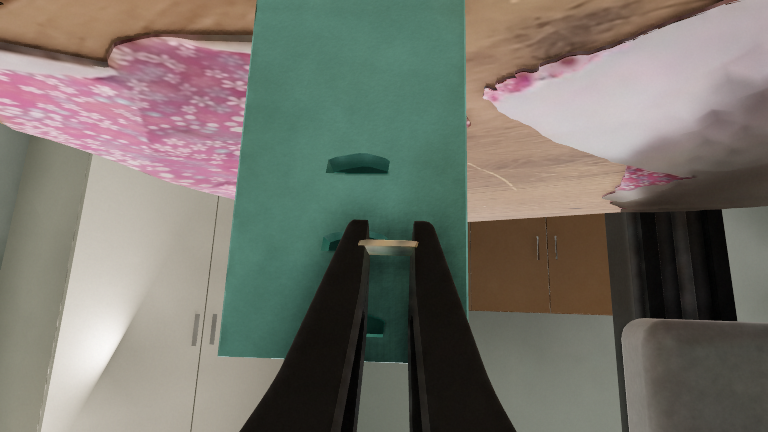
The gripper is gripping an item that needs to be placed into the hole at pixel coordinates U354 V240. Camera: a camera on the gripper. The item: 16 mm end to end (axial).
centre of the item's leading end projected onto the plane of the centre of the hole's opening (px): [389, 258]
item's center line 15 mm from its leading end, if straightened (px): [387, 241]
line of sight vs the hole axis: 10.3 degrees
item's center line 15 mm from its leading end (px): [388, 243]

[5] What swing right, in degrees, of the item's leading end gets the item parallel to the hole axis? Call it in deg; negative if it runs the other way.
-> 0.4
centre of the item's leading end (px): [388, 252]

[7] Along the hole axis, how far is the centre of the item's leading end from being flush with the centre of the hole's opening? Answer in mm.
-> Can't tell exactly from nearly end-on: about 8 to 19 mm. A look from the side would help.

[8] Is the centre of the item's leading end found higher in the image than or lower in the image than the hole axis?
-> lower

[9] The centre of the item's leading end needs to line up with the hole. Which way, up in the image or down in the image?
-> up
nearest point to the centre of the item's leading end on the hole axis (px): [349, 232]
